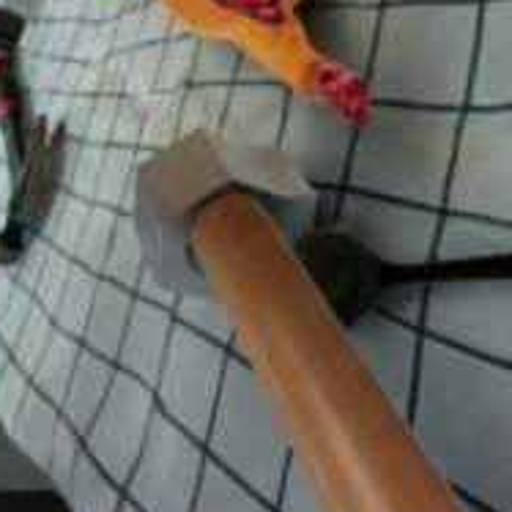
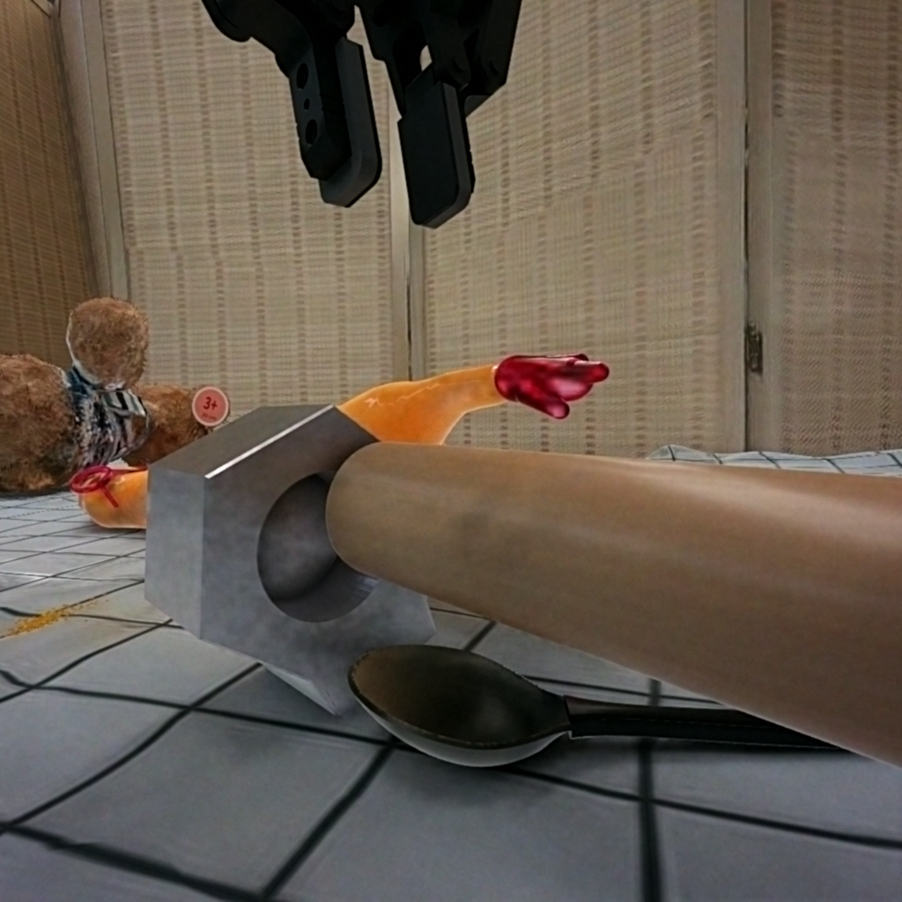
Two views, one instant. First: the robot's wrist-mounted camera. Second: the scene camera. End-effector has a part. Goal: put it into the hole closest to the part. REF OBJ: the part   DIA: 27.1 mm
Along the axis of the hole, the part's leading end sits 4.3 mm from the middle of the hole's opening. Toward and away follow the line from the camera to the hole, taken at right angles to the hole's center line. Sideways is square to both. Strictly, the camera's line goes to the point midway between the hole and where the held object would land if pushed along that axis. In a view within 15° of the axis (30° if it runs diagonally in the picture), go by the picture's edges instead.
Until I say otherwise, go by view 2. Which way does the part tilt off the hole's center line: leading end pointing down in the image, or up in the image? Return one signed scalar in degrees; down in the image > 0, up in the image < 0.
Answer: -1
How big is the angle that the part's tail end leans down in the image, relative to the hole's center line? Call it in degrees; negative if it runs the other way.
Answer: +1
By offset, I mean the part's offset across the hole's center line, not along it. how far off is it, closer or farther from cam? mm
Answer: farther, 7.0 mm
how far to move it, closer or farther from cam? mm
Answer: closer, 7.0 mm
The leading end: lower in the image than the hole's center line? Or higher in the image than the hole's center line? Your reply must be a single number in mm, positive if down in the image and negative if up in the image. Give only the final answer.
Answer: -10.0
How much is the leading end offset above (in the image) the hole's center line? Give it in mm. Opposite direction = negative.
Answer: +10.0
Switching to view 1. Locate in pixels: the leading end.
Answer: (227, 225)
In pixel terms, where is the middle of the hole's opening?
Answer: (226, 243)
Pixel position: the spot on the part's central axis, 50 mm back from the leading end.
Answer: (293, 340)
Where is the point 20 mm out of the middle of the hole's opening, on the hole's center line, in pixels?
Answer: (247, 283)
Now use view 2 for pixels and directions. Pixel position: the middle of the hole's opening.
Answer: (329, 546)
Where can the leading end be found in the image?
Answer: (381, 507)
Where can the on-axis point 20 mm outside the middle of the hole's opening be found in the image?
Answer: (388, 563)
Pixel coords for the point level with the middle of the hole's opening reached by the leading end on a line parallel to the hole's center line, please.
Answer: (369, 504)
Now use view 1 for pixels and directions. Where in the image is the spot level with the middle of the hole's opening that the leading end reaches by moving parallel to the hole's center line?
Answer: (222, 217)
